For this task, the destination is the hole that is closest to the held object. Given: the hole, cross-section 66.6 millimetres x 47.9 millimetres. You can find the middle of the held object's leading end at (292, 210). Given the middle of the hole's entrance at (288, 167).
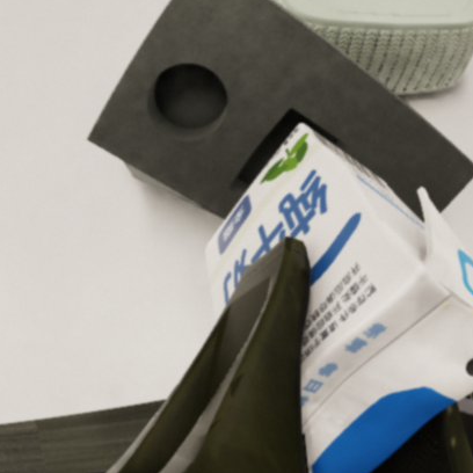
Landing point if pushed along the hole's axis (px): (276, 130)
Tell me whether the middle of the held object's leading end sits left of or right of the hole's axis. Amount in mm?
Left, 2 mm
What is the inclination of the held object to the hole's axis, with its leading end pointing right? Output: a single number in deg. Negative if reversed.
-5
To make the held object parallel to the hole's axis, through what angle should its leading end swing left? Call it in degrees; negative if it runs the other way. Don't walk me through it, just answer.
-5
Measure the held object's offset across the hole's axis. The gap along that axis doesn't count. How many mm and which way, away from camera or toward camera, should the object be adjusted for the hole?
26 mm away from the camera.
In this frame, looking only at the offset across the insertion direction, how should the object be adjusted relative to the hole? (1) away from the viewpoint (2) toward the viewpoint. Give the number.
1
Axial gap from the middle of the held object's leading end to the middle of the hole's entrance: 104 mm
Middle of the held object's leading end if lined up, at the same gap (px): (309, 260)
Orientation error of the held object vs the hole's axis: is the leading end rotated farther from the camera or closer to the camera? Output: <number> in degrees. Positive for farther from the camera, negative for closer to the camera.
3
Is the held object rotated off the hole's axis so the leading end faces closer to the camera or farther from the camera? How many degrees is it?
Farther, 3°
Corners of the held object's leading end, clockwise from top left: (299, 118), (379, 178), (287, 289), (206, 243)
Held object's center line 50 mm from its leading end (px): (319, 273)
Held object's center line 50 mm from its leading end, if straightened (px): (308, 283)
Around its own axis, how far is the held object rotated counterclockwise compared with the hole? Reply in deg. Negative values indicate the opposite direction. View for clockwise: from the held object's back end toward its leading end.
-1
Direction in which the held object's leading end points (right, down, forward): [-0.22, -0.50, 0.84]
